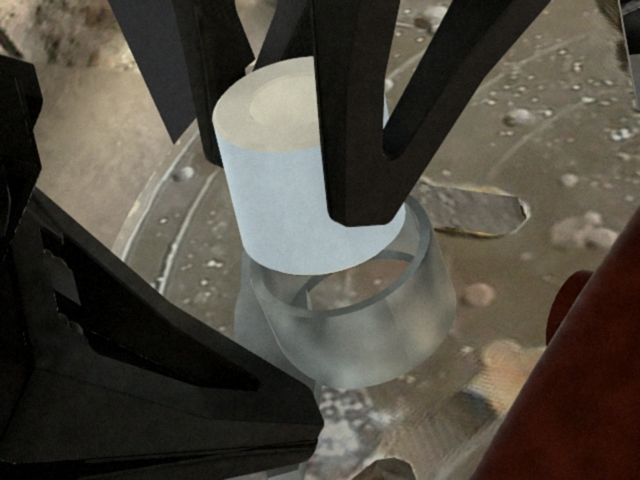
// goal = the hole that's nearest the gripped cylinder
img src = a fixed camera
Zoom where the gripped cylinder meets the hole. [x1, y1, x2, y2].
[140, 0, 520, 380]
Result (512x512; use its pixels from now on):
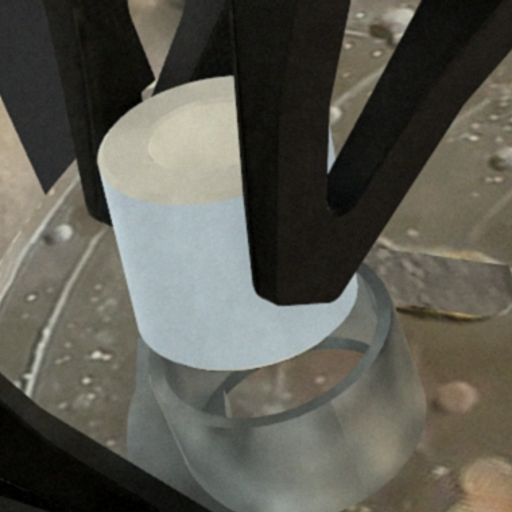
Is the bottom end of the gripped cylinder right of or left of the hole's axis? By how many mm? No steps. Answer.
Left, 1.4 mm
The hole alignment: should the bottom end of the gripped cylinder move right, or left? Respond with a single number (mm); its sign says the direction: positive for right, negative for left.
+1.4
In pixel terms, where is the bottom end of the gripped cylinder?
(248, 308)
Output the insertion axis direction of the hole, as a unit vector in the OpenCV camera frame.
[0.28, 0.69, 0.66]
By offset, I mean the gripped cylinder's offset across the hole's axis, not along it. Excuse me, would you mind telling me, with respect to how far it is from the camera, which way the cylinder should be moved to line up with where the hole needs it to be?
Nearer the camera
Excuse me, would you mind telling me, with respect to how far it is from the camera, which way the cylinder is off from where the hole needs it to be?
Too far from the camera
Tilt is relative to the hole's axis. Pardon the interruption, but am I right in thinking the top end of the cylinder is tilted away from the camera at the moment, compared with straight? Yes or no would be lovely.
Yes
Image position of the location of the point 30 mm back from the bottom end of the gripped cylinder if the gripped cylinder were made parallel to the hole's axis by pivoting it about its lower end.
(190, 166)
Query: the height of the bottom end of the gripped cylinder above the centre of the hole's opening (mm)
4.8 mm
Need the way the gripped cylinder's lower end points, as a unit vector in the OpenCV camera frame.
[0.17, 0.80, 0.57]
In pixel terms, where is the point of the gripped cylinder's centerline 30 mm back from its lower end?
(213, 145)
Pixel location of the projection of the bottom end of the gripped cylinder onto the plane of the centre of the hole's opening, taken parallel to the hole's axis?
(257, 330)
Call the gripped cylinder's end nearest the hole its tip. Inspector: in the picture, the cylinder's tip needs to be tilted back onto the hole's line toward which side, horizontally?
Right
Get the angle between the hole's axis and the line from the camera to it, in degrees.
47.9 degrees
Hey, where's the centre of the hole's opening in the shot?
(268, 334)
